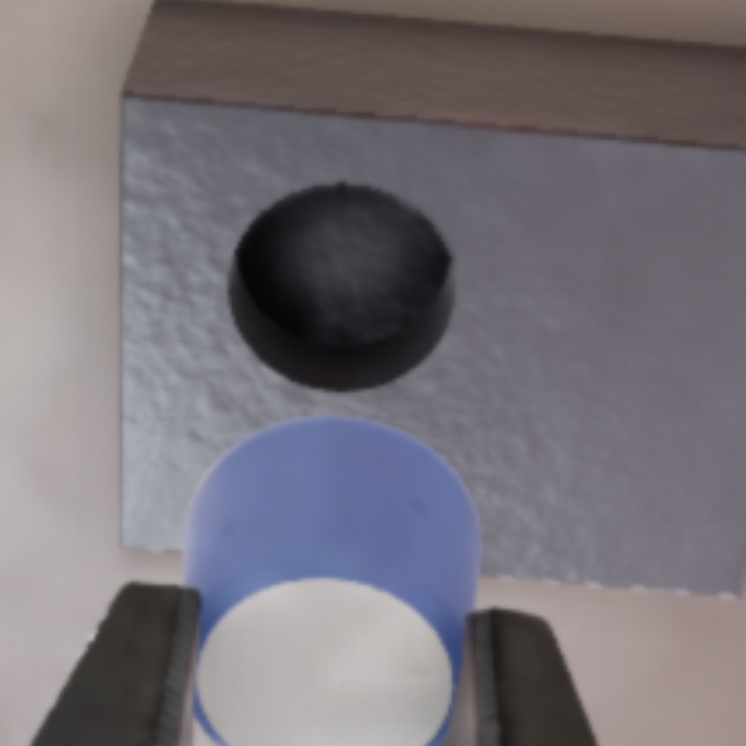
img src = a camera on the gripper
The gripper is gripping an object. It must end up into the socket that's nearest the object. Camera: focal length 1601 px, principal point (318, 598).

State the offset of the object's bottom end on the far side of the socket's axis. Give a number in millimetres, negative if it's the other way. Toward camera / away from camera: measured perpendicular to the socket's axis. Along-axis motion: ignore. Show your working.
Leading end at (332, 544), socket at (341, 292)
Gap along the axis ≈ 47.6 mm
Pushed straight in, it lands at (343, 241)
Its miss has a component of 51.1 px closer to the camera
Scale that way ≈ 10.1 px/mm
Offset = 51.1 / 10.1 = 5.1 mm
=> -5.1
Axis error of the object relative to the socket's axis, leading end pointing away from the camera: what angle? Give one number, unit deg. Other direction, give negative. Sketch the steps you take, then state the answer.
If it were straight, the object would be seen about 35° from end-on
It's seen about 32° from end-on
Its tail end leans 35 - 32 = 3° closer to the camera, so its leading end points farther from the camera
=> +3
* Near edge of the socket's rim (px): (345, 183)
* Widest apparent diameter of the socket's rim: 228 px
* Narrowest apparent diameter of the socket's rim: 207 px
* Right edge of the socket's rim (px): (455, 296)
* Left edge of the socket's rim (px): (227, 288)
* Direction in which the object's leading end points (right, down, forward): [0.04, -0.56, 0.83]
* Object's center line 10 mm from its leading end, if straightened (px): (329, 637)
